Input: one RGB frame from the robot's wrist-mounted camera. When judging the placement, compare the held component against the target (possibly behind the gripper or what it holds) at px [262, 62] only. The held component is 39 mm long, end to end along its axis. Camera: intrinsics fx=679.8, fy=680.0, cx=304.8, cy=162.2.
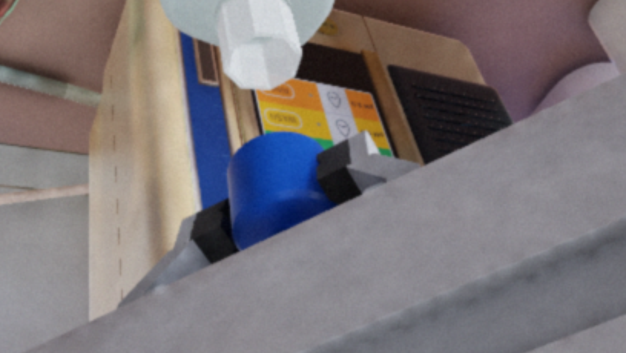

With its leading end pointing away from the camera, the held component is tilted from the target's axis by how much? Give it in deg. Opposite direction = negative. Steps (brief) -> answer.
If it were straight, the held component would be seen about 52° from end-on
It's seen about 43° from end-on
Its rear end leans 52 - 43 = 9° toward the camera, so its leading end points away from the camera
Final answer: 9
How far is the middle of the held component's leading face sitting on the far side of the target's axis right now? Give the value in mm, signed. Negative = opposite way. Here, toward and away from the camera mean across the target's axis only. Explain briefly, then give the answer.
Leading end at (278, 169), target at (262, 62)
Gap along the axis ≈ 30.2 mm
Pushed straight on, it lands at (263, 93)
Its miss has a component of 30.7 px away from the camera
Scale that way ≈ 2.38 px/mm
Offset = 30.7 / 2.38 = 12.9 mm
Final answer: 12.9
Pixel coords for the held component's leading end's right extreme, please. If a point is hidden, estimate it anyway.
(329, 160)
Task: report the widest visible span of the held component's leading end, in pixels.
103 px
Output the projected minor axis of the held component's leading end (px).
75 px
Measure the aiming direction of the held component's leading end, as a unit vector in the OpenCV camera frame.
[-0.14, -0.66, 0.74]
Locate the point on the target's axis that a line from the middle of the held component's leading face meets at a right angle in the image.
(278, 139)
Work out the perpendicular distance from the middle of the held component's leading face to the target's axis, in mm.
13.0 mm
